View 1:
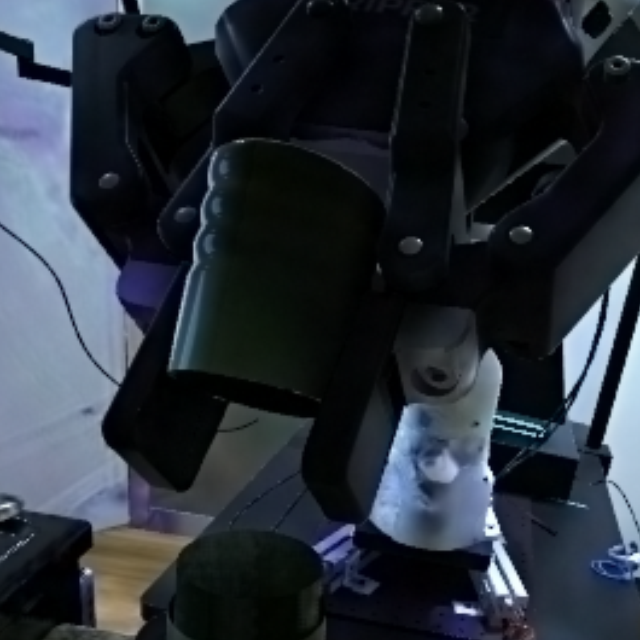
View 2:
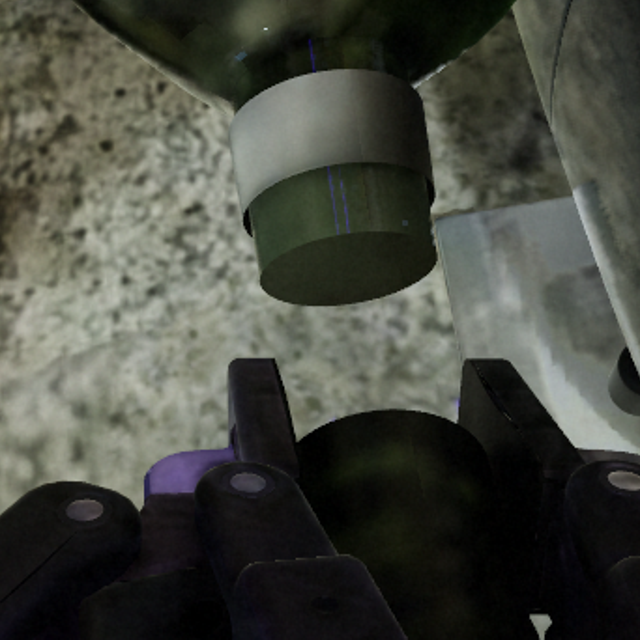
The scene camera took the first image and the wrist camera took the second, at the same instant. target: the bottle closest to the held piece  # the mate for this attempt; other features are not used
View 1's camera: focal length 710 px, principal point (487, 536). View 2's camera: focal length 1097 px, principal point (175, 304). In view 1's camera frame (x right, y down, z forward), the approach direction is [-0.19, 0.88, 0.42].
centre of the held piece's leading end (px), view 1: (260, 397)
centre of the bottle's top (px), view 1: (252, 561)
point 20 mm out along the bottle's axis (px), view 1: (258, 466)
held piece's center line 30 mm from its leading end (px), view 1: (294, 231)
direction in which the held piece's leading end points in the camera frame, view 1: [-0.19, 0.98, -0.03]
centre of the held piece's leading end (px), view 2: (380, 484)
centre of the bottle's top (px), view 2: (348, 271)
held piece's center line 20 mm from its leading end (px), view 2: (402, 604)
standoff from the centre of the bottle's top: 33.2 mm
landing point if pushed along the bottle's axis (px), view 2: (346, 272)
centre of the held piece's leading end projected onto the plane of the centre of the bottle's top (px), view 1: (251, 562)
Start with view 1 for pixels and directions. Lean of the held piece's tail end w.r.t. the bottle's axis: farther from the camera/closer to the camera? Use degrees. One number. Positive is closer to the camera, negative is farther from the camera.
-26
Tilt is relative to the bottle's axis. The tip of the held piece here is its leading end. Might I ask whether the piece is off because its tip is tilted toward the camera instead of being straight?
Yes
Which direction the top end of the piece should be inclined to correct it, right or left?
It should be inclined to the left.
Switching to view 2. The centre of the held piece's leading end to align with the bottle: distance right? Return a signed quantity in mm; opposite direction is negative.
0.2
